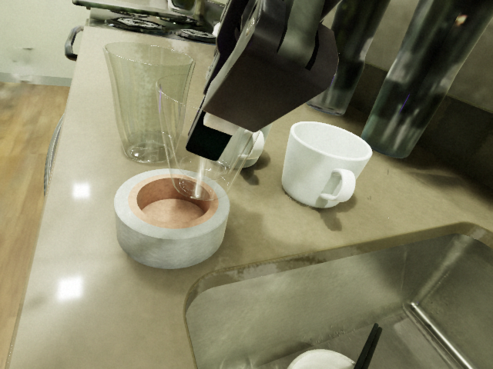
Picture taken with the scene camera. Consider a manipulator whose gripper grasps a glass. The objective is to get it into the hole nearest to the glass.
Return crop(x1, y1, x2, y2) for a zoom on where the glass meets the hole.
crop(100, 80, 300, 280)
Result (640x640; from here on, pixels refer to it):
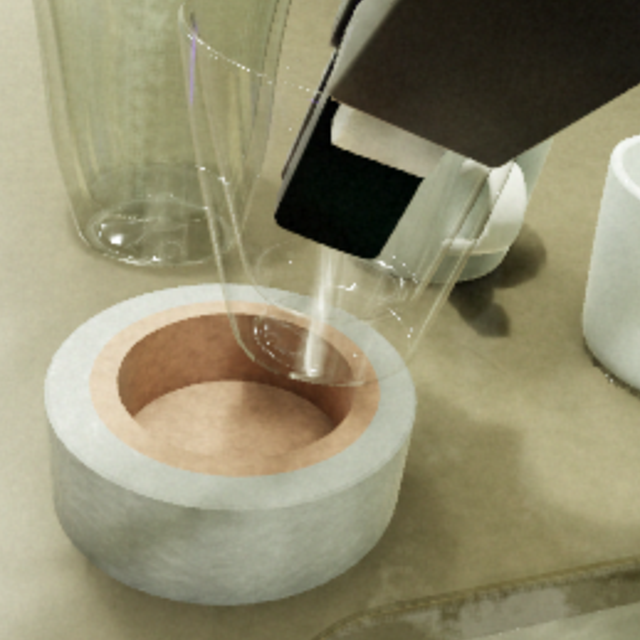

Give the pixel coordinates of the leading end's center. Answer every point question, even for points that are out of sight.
(326,333)

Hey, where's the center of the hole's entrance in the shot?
(240,378)

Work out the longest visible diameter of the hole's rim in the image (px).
239

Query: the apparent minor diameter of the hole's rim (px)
144

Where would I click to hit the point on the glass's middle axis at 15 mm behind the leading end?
(333,283)

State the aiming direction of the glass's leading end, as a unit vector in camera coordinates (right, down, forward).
[-0.19, 0.81, 0.55]

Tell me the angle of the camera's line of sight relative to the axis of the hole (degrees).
52

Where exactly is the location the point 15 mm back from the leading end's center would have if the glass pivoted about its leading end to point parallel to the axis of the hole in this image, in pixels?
(333,283)

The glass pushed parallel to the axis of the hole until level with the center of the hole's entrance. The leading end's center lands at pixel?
(319,384)

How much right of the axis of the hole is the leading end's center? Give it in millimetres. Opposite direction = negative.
+20

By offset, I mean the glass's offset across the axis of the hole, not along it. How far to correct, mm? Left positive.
20 mm
